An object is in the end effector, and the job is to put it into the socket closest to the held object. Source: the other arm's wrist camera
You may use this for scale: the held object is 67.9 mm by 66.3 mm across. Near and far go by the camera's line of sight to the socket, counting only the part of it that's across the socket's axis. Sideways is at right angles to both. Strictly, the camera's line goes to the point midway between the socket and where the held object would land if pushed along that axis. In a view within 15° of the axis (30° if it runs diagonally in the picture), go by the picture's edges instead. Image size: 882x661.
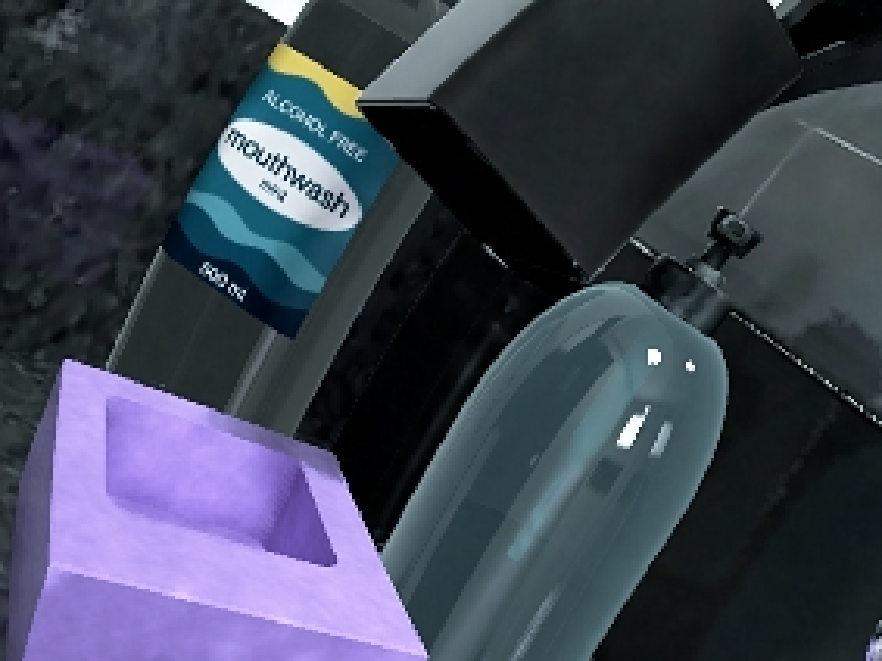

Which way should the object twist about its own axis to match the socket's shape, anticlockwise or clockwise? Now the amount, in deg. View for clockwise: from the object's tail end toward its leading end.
0°

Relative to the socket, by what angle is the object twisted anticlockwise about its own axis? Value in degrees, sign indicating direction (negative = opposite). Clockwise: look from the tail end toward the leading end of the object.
0

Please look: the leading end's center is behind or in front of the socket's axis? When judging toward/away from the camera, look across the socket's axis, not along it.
Behind

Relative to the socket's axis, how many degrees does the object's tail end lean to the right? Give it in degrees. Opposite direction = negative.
10

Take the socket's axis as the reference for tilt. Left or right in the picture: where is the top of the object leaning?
Right

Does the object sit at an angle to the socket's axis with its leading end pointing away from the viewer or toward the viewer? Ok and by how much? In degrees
15° toward

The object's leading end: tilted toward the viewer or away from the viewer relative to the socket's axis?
Toward

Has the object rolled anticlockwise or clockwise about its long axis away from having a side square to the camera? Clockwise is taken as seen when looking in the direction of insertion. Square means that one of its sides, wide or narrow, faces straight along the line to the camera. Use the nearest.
Anticlockwise

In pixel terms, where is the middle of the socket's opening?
(215, 477)

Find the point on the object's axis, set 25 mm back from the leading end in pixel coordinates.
(531, 121)

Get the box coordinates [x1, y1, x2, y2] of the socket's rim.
[105, 391, 342, 572]

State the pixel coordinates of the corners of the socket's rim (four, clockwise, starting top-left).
(105, 391), (299, 458), (342, 572), (106, 505)

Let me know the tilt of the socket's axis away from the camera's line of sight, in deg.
68

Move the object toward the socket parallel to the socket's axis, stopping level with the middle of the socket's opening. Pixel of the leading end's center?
(283, 500)

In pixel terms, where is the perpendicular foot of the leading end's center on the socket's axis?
(398, 148)

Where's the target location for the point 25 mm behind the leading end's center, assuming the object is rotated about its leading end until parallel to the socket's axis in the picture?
(523, 108)
